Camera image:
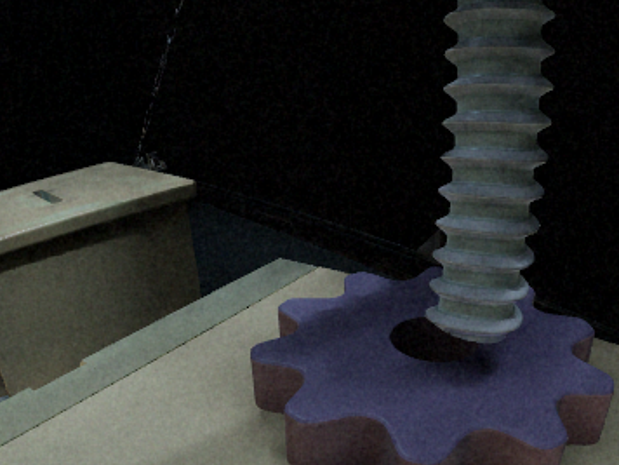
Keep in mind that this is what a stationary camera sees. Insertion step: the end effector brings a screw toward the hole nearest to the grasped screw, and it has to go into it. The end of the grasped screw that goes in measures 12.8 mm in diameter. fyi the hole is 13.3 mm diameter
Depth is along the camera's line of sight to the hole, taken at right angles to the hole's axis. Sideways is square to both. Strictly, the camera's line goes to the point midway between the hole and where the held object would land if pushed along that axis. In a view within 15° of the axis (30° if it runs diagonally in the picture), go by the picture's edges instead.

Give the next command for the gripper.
Tilt the screw's back end 5° left and 3° to the near side, pivoting on its bottom. Shift the screw 0.0042 m left and 0.0072 m to the far side. Then push it straight in.
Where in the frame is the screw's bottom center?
(465,327)
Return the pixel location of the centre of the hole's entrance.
(435,337)
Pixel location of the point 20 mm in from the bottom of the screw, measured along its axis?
(486,171)
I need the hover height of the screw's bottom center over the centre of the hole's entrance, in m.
0.0057 m
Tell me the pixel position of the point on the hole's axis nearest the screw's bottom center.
(437,301)
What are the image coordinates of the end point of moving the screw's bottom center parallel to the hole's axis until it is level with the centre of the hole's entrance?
(461,366)
